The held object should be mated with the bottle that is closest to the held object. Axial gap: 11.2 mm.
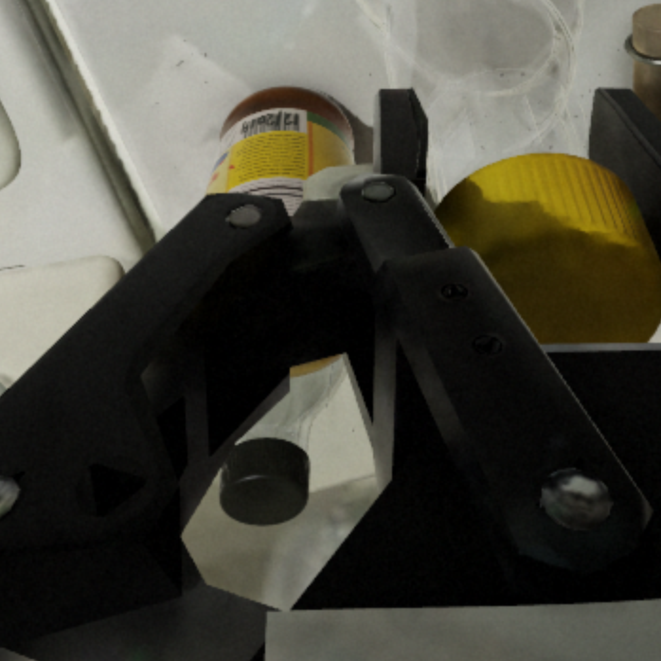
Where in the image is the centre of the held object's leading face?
[532, 235]
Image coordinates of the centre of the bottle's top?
[519, 206]
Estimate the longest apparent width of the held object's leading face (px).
214 px
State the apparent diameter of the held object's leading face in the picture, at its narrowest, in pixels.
154 px
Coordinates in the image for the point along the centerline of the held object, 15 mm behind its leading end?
[552, 308]
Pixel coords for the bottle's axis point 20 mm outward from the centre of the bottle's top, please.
[544, 297]
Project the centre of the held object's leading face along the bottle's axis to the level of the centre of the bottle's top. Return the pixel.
[518, 187]
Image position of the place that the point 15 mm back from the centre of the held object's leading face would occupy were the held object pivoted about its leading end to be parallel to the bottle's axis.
[553, 309]
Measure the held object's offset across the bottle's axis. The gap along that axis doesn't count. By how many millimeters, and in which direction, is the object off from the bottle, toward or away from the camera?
4.5 mm toward the camera
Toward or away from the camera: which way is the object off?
Toward the camera
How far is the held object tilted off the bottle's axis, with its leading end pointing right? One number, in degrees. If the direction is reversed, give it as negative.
0.1
